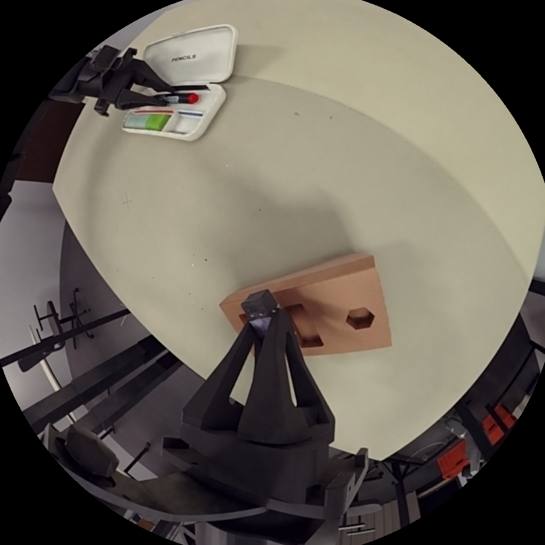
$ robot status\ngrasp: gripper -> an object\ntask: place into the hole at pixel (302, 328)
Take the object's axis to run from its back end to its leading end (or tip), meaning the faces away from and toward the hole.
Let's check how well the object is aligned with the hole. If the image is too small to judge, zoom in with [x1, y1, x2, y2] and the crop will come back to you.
[200, 200, 360, 360]
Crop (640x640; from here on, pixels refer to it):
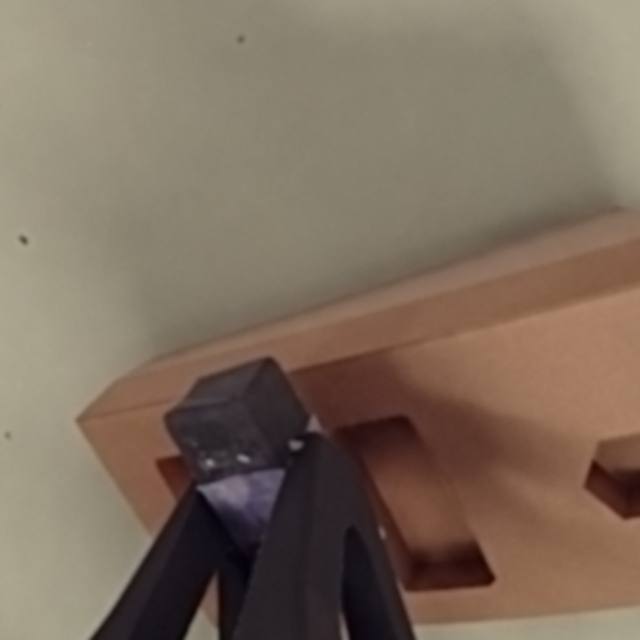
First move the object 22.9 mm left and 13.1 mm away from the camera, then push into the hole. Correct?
Not yet. That move goes the wrong way. Swing the object's back end 5 degrees left and 3 degrees away from the camera, pivoting on its leading end. Move the object 22.9 mm right and 13.1 mm away from the camera. Then push it straight in.
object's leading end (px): (294, 461)
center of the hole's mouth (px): (412, 512)
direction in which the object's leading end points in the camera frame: [0.30, -0.43, 0.85]
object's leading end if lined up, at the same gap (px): (388, 566)
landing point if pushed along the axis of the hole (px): (325, 412)
